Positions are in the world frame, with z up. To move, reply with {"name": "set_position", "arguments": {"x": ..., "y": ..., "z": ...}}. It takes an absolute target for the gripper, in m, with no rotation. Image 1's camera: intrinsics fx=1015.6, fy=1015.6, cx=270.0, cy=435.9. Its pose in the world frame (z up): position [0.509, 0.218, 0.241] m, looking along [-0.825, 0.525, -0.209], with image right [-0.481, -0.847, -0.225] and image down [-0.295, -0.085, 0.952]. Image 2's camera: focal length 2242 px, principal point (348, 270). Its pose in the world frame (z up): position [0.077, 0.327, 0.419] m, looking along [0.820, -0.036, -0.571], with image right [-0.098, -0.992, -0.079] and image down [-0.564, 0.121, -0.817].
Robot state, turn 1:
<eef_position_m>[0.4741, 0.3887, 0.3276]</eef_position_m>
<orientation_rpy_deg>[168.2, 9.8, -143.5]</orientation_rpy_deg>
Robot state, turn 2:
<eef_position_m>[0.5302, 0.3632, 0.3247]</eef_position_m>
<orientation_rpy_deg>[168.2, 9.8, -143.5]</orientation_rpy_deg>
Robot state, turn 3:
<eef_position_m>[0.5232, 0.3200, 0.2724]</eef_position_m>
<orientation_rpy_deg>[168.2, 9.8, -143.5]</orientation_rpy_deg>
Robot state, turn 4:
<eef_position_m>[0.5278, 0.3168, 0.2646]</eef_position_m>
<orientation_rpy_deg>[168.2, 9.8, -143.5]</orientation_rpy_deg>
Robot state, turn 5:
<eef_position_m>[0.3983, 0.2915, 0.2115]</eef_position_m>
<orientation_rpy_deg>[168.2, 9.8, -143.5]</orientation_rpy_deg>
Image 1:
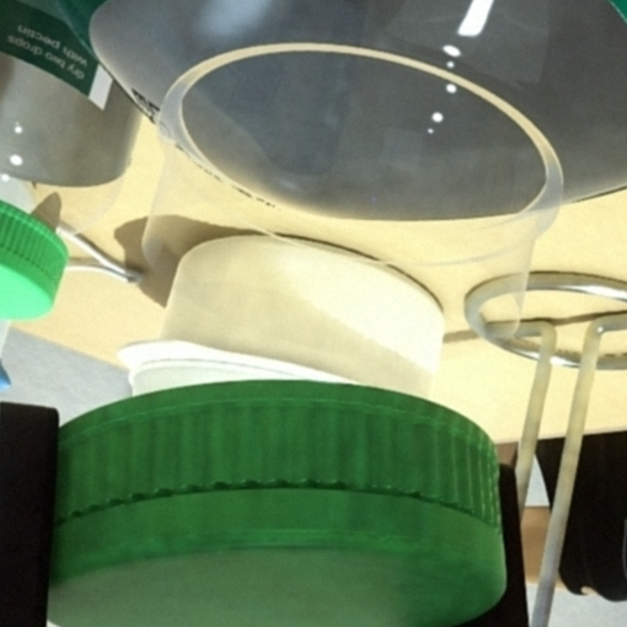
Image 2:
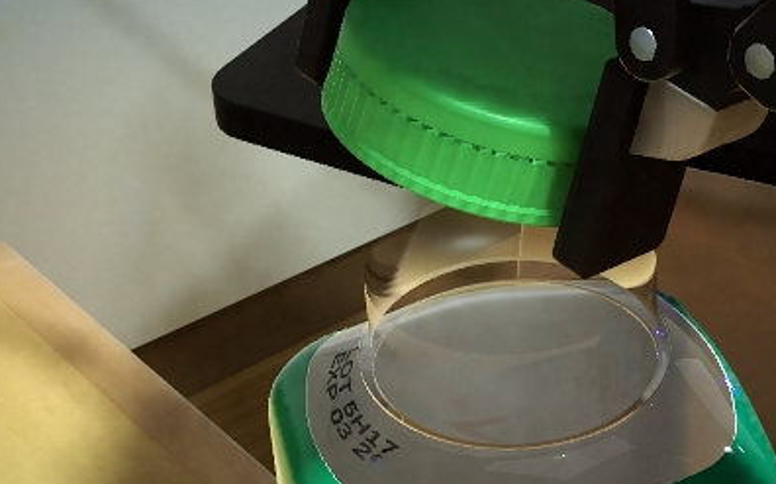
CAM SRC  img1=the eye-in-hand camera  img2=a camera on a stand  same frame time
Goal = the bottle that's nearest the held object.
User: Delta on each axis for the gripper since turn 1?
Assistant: [-0.0758, -0.0972, -0.1161]
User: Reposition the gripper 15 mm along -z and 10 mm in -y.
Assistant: {"name": "set_position", "arguments": {"x": 0.3983, "y": 0.2815, "z": 0.1965}}
